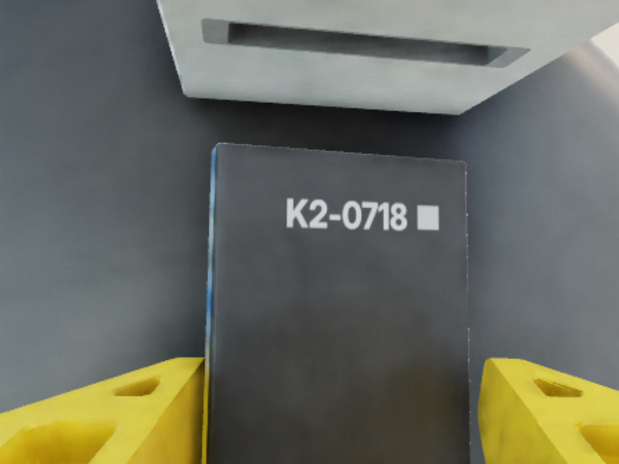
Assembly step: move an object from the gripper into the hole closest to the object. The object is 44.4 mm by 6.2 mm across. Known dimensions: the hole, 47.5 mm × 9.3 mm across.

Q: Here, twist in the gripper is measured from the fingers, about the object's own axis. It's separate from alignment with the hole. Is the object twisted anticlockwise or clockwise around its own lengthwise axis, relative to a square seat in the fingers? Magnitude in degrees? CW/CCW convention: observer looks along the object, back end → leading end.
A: clockwise, 21 deg
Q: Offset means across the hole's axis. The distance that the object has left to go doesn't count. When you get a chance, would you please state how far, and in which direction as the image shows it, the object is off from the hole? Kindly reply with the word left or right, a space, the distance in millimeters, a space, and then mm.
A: left 4 mm
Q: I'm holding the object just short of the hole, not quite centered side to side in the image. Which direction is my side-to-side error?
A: Leftward.
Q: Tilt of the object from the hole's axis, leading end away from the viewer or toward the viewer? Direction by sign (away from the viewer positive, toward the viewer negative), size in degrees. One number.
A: 1
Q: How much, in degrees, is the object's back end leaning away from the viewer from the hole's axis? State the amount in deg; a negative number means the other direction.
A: -1
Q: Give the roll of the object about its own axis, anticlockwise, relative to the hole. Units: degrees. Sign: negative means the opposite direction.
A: -9
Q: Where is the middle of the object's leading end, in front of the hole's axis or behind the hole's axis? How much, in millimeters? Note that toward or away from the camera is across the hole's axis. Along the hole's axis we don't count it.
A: behind, 1 mm
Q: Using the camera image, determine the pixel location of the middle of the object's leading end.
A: (345, 155)
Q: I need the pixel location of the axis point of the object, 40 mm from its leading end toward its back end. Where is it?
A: (344, 396)
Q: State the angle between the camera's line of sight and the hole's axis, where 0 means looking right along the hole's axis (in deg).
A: 70 deg
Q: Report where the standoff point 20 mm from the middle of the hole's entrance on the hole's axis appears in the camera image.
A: (367, 161)
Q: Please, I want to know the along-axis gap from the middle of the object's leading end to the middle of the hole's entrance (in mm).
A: 19 mm
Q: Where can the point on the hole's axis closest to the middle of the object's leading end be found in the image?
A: (367, 153)
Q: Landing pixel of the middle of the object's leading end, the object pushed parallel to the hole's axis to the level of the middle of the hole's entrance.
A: (347, 48)
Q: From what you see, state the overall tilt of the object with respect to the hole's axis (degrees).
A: 1 deg
